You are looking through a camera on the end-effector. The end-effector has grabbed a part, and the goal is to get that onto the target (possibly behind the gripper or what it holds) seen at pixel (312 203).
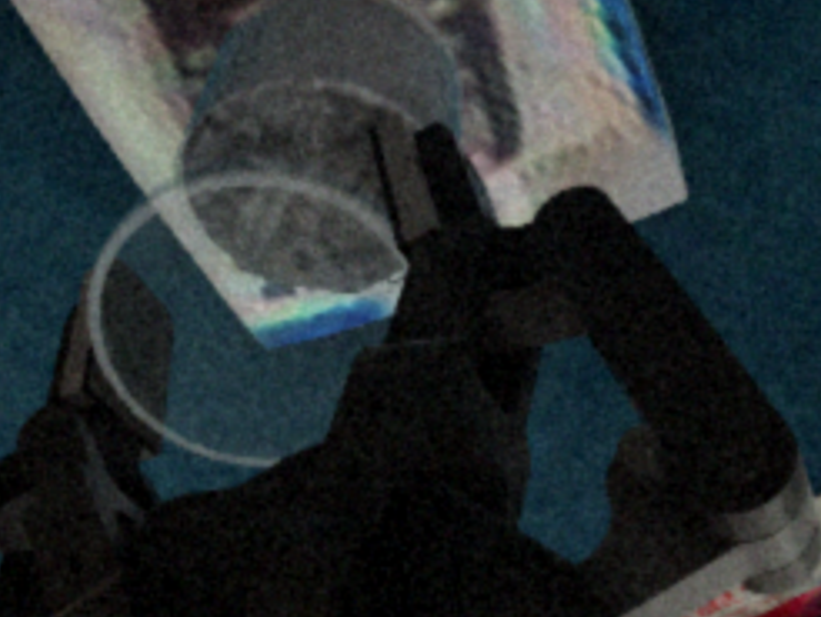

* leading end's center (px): [262, 312]
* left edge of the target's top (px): [170, 170]
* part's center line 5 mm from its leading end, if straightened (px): [257, 333]
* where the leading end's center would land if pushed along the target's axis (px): [292, 198]
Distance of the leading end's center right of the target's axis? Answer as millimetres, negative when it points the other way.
-4
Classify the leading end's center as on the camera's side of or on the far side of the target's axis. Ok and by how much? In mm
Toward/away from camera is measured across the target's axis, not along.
0 mm
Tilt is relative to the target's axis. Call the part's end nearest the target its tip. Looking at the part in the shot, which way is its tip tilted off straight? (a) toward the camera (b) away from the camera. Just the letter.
b
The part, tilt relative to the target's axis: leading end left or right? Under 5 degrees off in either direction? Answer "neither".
neither
